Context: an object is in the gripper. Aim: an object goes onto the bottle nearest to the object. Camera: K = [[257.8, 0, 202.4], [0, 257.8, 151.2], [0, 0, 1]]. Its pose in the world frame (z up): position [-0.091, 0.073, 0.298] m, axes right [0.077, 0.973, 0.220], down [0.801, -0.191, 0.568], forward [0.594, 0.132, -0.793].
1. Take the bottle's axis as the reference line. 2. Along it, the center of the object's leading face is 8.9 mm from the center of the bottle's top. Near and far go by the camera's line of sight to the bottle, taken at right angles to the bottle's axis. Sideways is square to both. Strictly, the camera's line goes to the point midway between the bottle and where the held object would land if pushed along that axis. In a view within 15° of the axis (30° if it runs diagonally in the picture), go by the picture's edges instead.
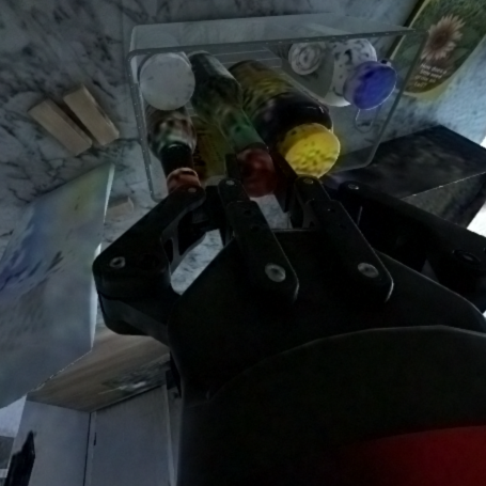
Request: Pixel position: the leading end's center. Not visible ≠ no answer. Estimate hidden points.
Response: (252, 163)

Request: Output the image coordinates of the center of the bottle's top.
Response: (254, 155)

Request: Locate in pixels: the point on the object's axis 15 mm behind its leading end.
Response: (256, 180)

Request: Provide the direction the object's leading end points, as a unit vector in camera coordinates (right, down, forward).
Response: [-0.01, -0.62, 0.78]

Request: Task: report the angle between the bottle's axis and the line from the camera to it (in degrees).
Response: 43°

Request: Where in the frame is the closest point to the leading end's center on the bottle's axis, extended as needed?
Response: (259, 163)

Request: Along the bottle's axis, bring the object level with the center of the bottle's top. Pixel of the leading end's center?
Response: (247, 155)

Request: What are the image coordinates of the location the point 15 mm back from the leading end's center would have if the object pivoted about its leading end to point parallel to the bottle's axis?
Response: (261, 178)

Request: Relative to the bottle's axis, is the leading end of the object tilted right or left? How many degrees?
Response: Right, 12°

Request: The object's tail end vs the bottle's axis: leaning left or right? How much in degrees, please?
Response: Left, 12°

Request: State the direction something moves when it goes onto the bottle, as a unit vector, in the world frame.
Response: [0.00, 0.00, -1.00]

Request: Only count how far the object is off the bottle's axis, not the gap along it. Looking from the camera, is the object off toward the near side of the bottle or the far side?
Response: Near side

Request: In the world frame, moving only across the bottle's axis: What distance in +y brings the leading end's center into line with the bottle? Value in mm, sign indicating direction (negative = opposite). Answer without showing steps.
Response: 4.9

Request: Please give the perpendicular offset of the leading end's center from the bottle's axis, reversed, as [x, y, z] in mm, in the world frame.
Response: [1.1, 4.9, 0.0]
